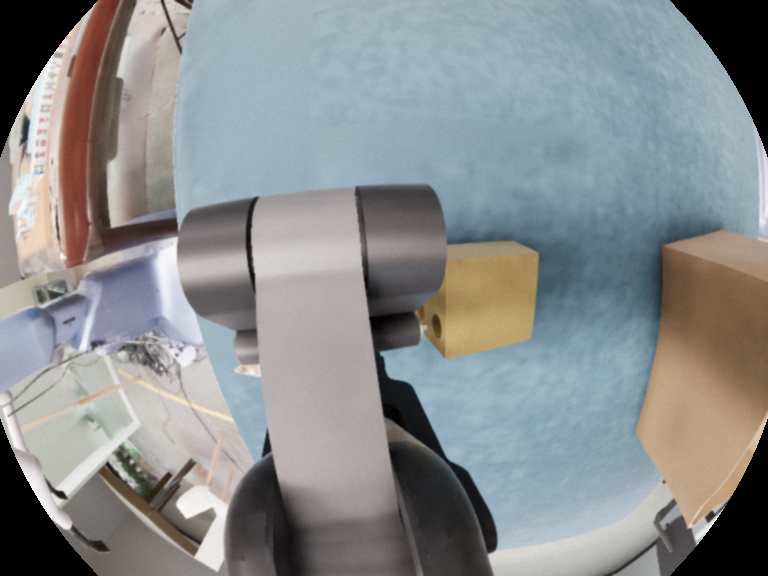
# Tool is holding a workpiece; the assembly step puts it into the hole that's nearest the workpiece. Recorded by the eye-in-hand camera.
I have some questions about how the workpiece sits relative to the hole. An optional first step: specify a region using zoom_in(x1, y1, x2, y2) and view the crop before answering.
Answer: zoom_in(370, 280, 470, 380)
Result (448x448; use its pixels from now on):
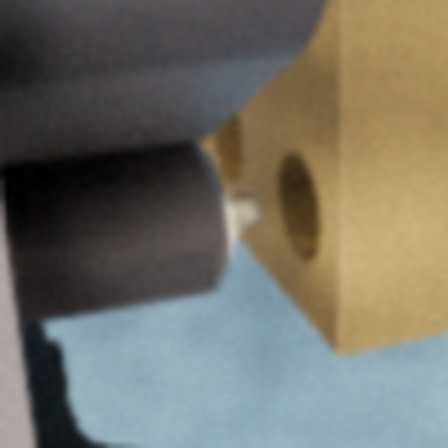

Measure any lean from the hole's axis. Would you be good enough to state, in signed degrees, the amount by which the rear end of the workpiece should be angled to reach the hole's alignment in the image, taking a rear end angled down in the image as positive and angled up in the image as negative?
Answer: -5°

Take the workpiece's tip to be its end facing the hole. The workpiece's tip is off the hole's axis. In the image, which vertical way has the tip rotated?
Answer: Up

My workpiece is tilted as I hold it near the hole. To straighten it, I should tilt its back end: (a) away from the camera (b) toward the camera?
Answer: a

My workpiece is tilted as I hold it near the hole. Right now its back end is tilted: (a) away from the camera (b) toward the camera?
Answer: b

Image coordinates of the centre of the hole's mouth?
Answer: [298, 206]

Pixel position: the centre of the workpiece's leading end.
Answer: [253, 206]

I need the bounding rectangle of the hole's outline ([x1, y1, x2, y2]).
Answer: [279, 151, 320, 261]

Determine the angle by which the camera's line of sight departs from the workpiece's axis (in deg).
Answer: 61

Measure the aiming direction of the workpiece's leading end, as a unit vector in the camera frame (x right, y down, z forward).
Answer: [0.91, -0.17, 0.39]

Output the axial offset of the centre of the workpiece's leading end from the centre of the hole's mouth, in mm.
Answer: 6.6

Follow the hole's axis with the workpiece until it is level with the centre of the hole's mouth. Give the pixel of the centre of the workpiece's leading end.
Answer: [304, 197]
